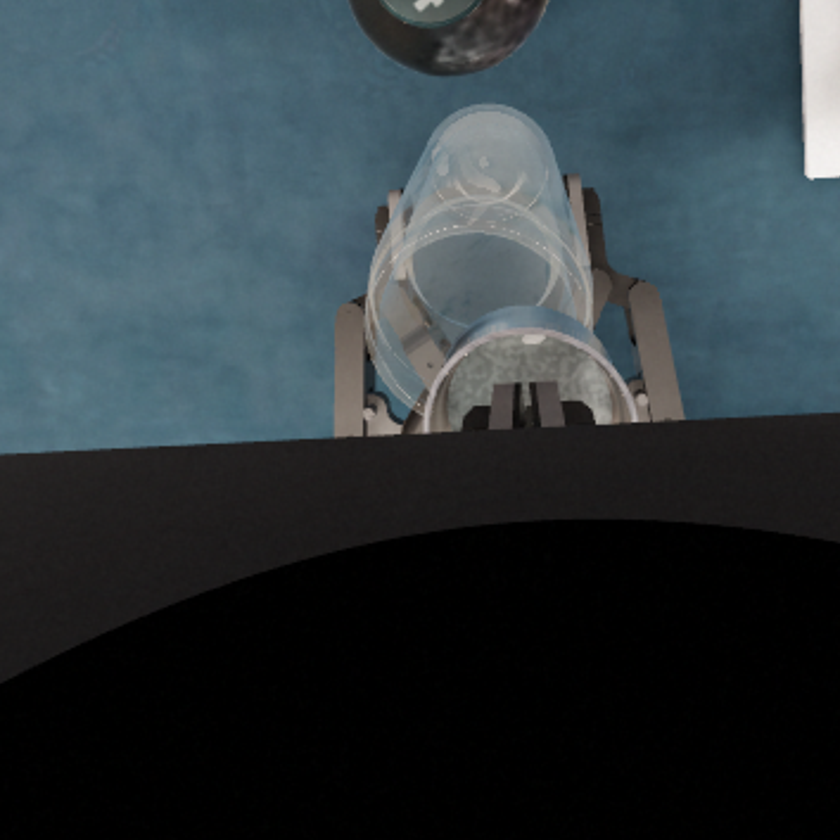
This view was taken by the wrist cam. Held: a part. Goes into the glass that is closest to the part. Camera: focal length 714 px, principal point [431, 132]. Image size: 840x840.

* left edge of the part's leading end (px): [439, 387]

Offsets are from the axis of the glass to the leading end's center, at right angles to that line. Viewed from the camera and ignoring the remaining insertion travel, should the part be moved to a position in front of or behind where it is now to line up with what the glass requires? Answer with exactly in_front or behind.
in_front

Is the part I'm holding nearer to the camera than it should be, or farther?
It's farther than it should be.
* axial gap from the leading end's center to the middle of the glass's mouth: 3.0 mm

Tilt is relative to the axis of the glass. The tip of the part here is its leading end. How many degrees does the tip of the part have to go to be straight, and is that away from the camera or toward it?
6°, toward the camera

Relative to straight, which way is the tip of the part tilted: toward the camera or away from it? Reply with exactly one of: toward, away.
away
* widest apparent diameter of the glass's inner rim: 203 px
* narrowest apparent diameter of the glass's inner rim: 184 px
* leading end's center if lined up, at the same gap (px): [476, 334]
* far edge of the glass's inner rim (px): [476, 421]

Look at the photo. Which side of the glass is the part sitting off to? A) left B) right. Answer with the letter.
B
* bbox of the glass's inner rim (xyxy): [378, 234, 577, 419]
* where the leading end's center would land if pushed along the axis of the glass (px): [527, 385]
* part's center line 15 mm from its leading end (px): [529, 418]
